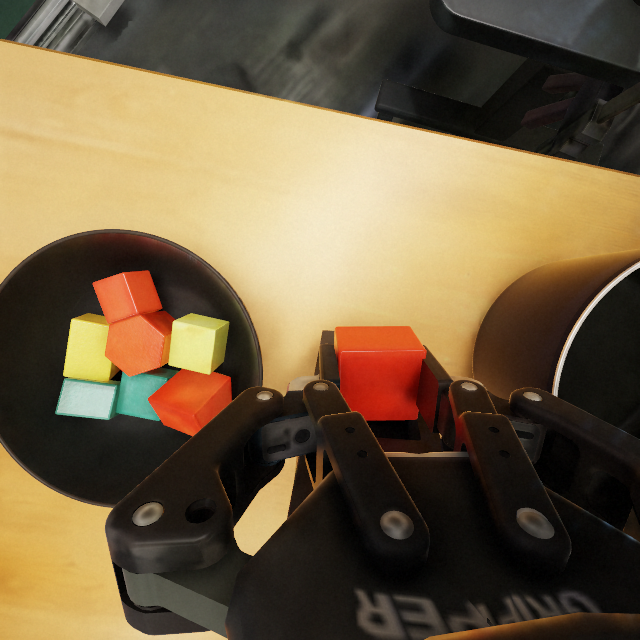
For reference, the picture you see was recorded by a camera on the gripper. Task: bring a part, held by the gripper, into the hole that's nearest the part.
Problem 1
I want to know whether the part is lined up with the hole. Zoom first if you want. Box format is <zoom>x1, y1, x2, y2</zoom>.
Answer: <zoom>290, 280, 490, 480</zoom>
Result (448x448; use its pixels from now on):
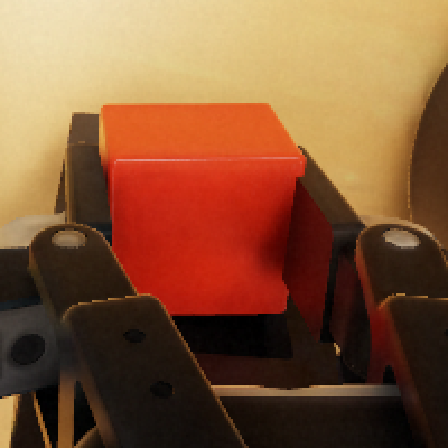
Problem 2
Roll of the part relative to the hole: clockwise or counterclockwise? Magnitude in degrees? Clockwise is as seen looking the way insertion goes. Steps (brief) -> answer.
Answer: Across its leading end, its midline runs from (99, 279) to (269, 277)
Matched to the hole, that would run from (99, 273) to (272, 284)
So it's rolled about 7° counterclockwise
=> Counterclockwise, 7°
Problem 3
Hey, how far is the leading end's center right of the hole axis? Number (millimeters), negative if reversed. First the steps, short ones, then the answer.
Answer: Leading end at (185, 278), hole at (184, 299)
Gap along the axis ≈ 4.9 mm
Pushed straight in, it lands at (183, 296)
Its miss has a component of 0.7 px left
Scale that way ≈ 4.75 px/mm
Offset = 0.7 / 4.75 = 0.1 mm
=> -0.1
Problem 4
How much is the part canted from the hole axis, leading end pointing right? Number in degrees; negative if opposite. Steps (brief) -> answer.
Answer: Leading end at (185, 278)
30 mm back along its center line: (194, 151)
If it were straight, that would be at (196, 157)
The difference has a component of 2.1 px left
At about 5.18 px/mm, that's 2.1 / 5.18 = 0.4 mm
Its rear end leans asin(0.4 / 30) = 1° that way, so its leading end points right
=> 1
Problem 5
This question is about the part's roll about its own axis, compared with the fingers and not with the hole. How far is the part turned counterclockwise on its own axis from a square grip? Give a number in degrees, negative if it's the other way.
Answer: 1
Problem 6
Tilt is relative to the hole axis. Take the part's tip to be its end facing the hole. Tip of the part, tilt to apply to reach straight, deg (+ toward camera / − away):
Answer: -4°
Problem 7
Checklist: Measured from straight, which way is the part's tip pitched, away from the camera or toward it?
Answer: The tip is pitched 4° toward the camera.
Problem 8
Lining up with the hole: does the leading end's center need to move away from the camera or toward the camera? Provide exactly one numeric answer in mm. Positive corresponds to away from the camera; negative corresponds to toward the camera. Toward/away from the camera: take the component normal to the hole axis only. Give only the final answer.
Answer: -0.8
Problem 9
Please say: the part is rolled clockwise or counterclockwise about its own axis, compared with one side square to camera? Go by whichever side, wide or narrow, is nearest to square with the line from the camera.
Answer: Counterclockwise
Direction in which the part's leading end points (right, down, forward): [-0.01, 0.92, 0.38]
